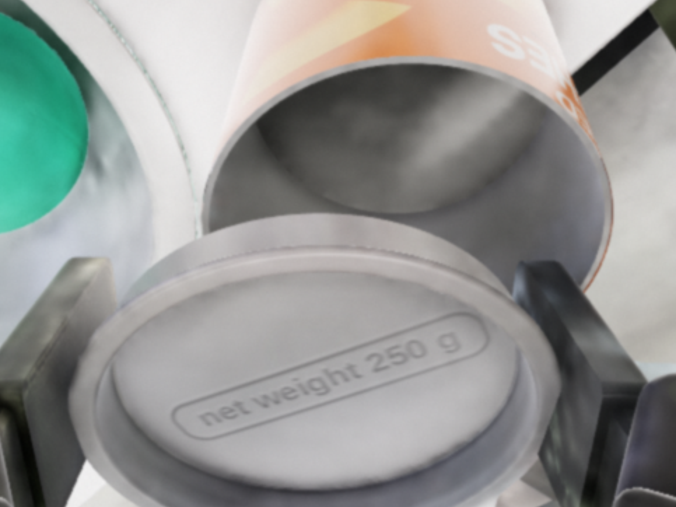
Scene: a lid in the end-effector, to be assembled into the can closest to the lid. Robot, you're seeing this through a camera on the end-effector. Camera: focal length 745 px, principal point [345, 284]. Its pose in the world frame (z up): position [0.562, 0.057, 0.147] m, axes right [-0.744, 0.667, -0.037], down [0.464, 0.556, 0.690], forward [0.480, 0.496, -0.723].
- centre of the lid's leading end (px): [318, 377]
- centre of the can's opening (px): [403, 243]
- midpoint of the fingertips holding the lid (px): [321, 302]
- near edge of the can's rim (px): [417, 61]
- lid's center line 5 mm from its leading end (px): [318, 405]
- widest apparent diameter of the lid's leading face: 422 px
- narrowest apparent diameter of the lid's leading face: 274 px
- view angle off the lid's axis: 51°
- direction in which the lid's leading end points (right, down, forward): [-0.04, -0.69, 0.72]
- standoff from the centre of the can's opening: 22 mm
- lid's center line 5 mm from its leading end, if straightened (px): [316, 405]
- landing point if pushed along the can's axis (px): [326, 274]
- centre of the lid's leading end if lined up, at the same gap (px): [407, 346]
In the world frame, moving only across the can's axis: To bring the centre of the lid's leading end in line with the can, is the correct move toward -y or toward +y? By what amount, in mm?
+y, 3 mm
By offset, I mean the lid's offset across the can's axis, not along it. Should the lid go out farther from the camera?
No
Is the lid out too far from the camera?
Yes
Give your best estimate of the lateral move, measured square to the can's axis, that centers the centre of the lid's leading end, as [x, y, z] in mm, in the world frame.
[-14.1, 2.9, 0.0]
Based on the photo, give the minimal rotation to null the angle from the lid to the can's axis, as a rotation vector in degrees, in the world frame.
[3, 3, 0]
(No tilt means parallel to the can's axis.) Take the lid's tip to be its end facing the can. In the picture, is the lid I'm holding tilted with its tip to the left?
Yes
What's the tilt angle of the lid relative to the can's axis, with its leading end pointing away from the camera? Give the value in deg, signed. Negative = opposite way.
0
